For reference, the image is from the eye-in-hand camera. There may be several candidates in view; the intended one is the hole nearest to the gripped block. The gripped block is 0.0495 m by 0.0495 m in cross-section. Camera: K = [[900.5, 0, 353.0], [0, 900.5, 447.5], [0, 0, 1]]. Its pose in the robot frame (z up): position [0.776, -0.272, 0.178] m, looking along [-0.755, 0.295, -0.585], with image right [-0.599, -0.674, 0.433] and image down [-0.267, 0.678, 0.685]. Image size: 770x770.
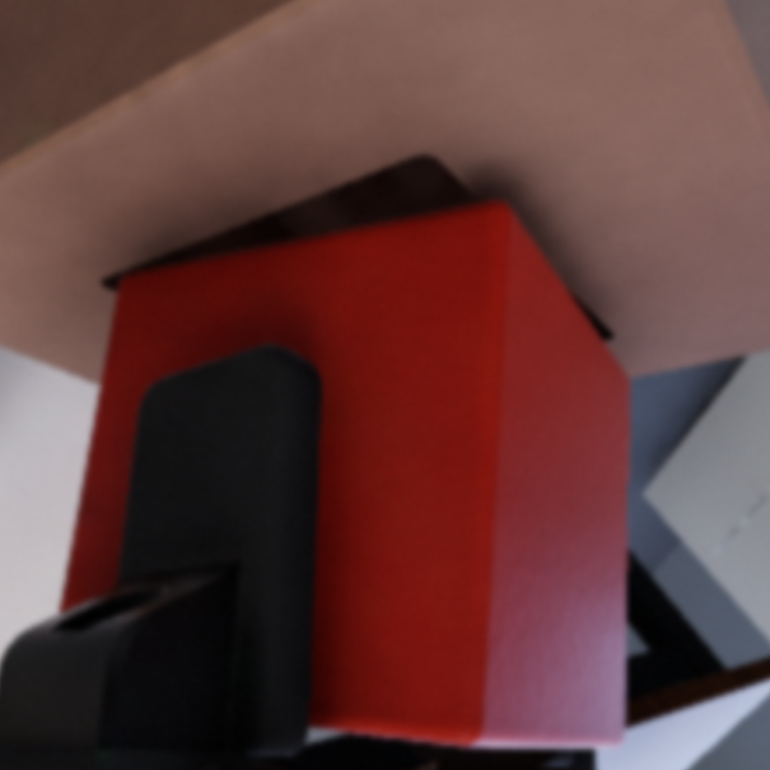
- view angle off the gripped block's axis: 67 degrees
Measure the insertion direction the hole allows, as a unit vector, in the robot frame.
[0.00, -0.58, -0.81]
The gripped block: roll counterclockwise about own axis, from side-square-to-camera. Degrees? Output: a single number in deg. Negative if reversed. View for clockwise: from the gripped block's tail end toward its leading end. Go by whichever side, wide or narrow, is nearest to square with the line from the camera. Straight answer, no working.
+29
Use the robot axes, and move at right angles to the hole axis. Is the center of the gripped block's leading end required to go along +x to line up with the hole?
no
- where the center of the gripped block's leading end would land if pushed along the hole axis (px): (392, 299)
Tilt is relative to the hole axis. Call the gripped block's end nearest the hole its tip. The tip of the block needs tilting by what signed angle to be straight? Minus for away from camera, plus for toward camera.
-2°
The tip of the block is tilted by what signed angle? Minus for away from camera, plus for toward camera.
+2°
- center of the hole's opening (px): (366, 311)
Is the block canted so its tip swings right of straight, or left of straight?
Right
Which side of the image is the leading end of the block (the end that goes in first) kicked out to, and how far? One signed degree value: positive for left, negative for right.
-3°
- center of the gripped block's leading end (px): (391, 326)
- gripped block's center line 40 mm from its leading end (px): (362, 640)
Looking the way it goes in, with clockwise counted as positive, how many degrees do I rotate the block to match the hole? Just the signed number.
-7
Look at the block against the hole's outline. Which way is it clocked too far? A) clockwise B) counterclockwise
A
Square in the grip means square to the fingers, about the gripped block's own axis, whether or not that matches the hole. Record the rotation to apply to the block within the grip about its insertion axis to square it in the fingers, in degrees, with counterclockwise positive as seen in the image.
+8°
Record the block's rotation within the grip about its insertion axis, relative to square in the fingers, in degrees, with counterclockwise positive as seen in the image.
-8°
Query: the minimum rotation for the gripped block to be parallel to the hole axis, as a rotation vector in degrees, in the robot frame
[4, 0, 0]
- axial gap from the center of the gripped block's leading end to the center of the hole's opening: 3.9 mm
